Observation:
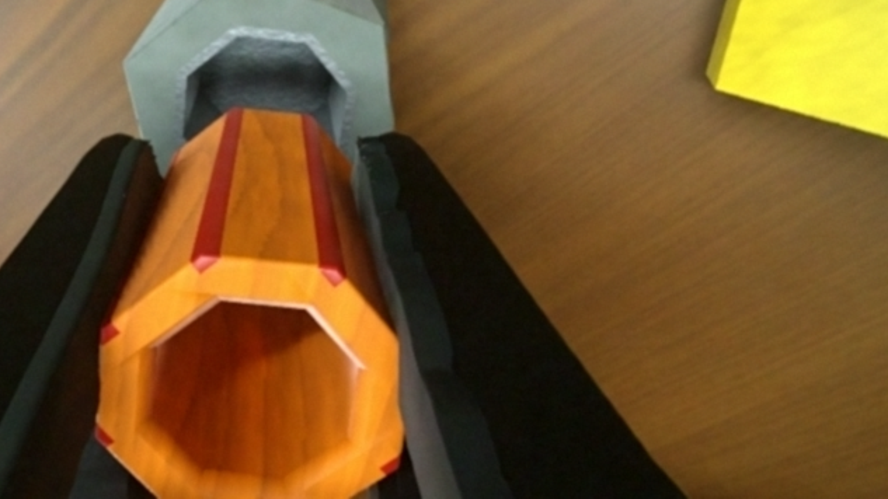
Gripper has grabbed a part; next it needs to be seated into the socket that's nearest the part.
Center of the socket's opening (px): (263, 114)
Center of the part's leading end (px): (262, 197)
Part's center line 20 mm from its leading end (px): (258, 290)
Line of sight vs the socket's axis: 23°
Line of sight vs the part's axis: 24°
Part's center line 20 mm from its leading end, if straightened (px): (257, 311)
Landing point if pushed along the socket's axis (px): (266, 127)
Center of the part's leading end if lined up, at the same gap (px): (259, 182)
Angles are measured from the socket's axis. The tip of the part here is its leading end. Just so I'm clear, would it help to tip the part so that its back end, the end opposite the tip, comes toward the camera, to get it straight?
No
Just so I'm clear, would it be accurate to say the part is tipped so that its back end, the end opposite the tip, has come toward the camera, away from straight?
Yes
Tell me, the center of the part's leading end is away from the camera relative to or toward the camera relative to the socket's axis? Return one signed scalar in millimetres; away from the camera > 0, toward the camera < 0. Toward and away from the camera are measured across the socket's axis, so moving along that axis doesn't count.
1.9
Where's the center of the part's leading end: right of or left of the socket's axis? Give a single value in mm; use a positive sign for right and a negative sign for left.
0.5
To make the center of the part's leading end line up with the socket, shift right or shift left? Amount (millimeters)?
0.5 mm left
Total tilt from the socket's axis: 6°
